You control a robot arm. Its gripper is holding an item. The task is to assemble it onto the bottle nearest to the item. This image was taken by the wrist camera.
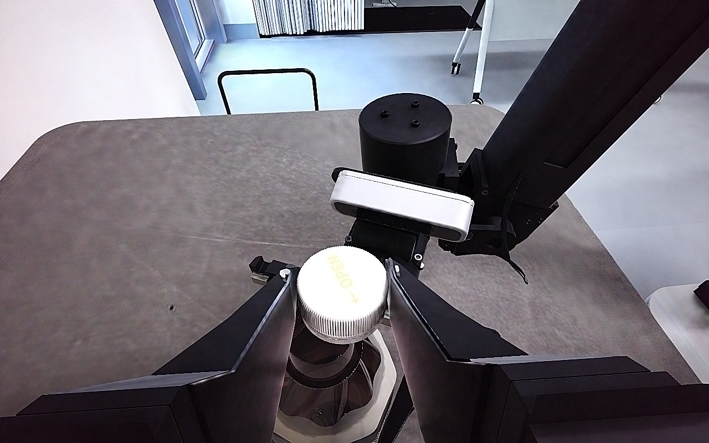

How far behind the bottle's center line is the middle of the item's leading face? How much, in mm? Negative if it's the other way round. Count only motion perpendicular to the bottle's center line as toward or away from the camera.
5.7

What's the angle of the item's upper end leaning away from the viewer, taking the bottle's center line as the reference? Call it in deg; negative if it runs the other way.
3

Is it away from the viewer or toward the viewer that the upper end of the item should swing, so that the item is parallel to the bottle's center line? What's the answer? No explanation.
Toward
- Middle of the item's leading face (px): (343, 304)
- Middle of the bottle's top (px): (319, 329)
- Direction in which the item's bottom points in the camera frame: [-0.01, 0.71, 0.70]
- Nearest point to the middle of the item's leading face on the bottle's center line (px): (318, 322)
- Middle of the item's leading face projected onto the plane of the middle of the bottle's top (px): (343, 311)
